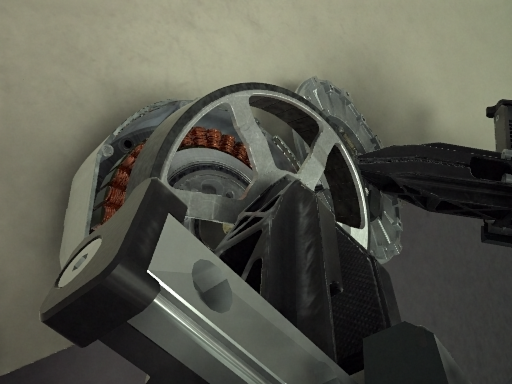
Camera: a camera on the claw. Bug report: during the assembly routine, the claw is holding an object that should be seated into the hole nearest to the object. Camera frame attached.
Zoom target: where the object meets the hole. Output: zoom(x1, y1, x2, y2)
zoom(170, 170, 270, 270)
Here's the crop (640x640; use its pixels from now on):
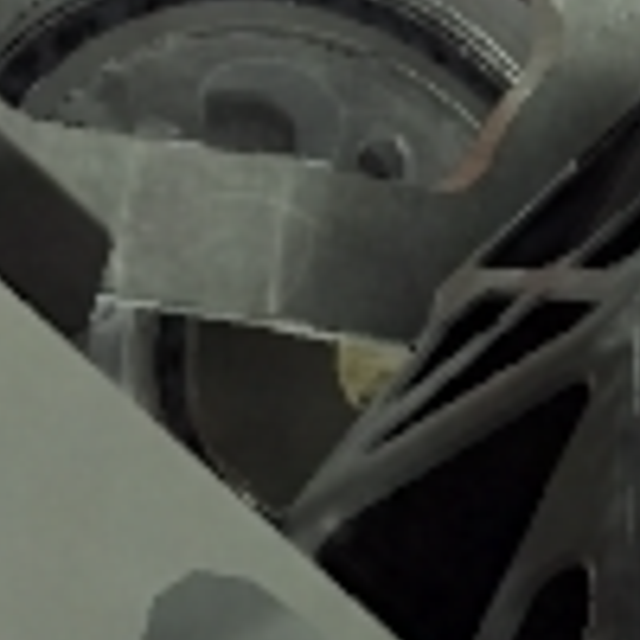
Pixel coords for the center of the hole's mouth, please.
[318, 377]
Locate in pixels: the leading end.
[383, 361]
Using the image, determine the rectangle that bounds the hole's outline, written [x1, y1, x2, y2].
[196, 241, 434, 516]
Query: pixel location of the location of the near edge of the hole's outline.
[205, 419]
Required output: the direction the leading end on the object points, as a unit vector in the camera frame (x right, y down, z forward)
[-0.60, 0.11, 0.79]
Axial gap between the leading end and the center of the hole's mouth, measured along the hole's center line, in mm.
3 mm
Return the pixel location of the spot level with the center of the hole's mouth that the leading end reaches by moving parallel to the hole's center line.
[355, 371]
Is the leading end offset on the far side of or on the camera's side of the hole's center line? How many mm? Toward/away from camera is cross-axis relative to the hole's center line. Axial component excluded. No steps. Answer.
far side, 2 mm
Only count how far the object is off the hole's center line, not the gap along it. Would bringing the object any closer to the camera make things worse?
No
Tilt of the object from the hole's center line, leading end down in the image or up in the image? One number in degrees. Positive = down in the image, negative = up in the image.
-8
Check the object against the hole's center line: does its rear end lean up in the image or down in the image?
down
